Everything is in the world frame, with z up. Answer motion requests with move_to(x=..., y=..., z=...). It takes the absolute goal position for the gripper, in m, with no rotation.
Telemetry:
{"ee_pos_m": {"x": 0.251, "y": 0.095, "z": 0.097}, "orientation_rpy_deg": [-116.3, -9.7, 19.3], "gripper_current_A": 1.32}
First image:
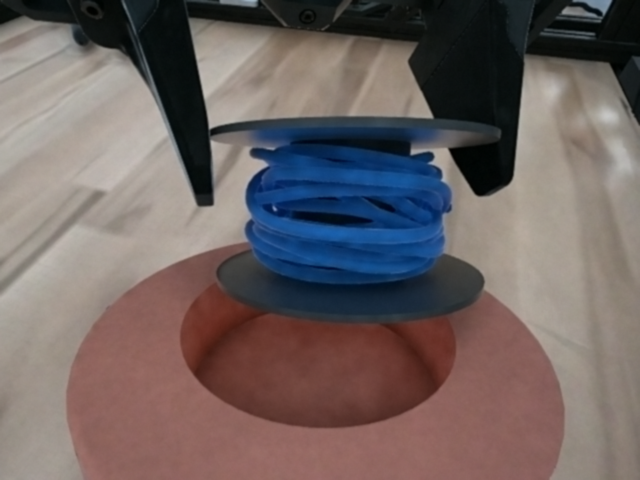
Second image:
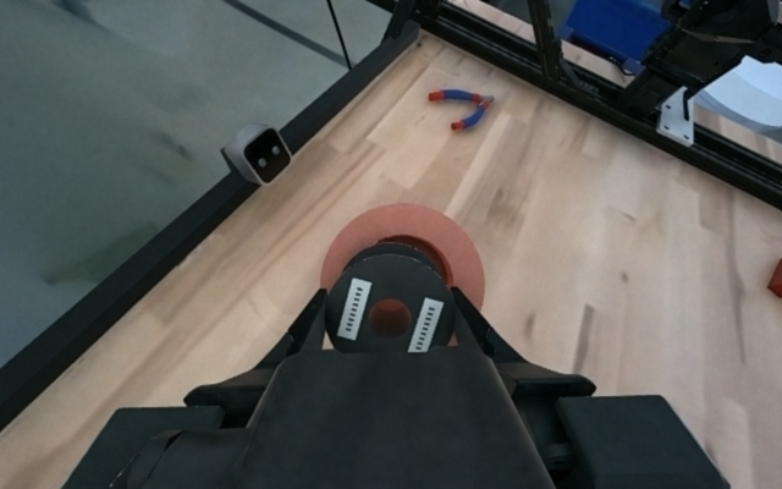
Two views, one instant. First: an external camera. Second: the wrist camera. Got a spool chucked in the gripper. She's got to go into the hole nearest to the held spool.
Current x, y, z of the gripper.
{"x": 0.251, "y": 0.095, "z": 0.097}

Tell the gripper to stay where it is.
move_to(x=0.251, y=0.095, z=0.097)
